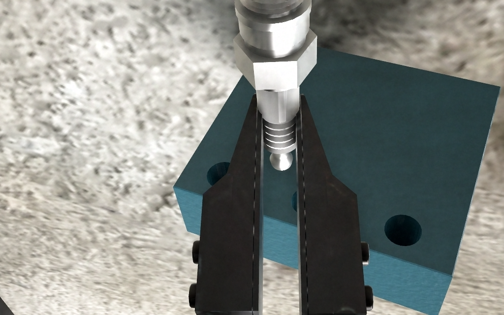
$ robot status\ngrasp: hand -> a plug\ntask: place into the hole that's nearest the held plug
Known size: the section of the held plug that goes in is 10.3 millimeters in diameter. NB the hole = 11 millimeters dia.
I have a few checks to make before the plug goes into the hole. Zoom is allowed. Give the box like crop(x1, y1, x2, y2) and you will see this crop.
crop(170, 50, 410, 290)
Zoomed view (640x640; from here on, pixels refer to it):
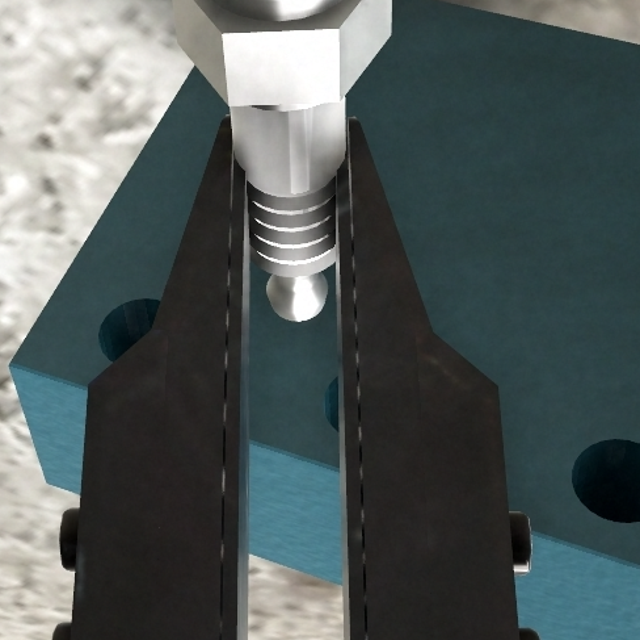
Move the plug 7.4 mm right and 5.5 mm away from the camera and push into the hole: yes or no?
Yes. It's already straight, so go ahead.
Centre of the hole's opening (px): x=369, y=403
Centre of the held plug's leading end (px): x=297, y=300
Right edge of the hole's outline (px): x=416, y=401
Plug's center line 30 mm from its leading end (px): x=286, y=89
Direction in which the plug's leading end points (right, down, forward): [0.07, 0.63, 0.77]
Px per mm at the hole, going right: 8.4
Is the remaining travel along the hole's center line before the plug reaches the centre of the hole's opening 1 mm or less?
No
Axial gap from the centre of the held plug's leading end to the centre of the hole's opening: 27.4 mm
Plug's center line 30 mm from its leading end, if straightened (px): x=282, y=92
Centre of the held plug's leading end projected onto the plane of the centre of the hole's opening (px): x=308, y=444
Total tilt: 0.9°
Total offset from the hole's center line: 9.2 mm
